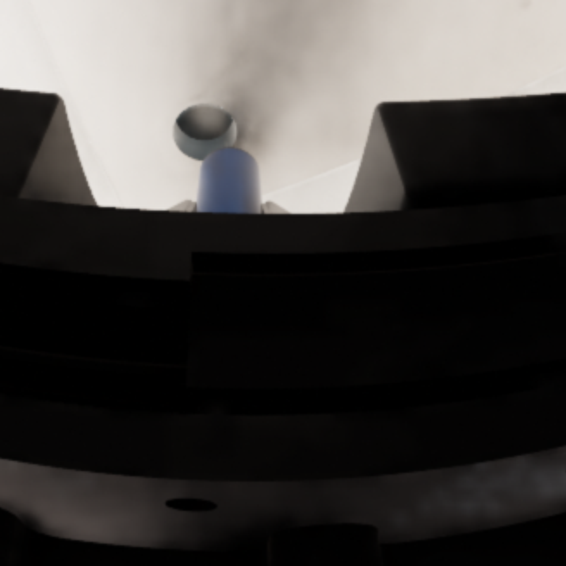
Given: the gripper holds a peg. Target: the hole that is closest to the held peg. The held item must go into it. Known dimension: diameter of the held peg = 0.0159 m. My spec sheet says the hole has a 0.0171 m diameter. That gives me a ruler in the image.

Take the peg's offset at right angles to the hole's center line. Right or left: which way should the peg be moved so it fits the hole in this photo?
left
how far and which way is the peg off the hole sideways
5.8 mm right
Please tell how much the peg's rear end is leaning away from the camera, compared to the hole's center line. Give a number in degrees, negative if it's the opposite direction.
-1
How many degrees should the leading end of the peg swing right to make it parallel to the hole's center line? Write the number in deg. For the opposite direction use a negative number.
-4
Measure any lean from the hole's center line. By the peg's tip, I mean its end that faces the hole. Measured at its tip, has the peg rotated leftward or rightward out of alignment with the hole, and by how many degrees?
Rightward, 4°
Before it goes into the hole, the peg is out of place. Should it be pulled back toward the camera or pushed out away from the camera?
Pulled back
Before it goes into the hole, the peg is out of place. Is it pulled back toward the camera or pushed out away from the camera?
Pushed out
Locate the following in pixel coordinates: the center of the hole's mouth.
[204, 132]
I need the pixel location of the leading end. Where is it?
[229, 173]
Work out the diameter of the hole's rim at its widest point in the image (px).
63 px
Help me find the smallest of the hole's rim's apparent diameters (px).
56 px
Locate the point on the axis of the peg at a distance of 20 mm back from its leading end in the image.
[228, 208]
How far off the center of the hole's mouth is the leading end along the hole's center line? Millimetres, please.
9.4 mm
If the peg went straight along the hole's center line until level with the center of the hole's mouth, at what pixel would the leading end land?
[228, 158]
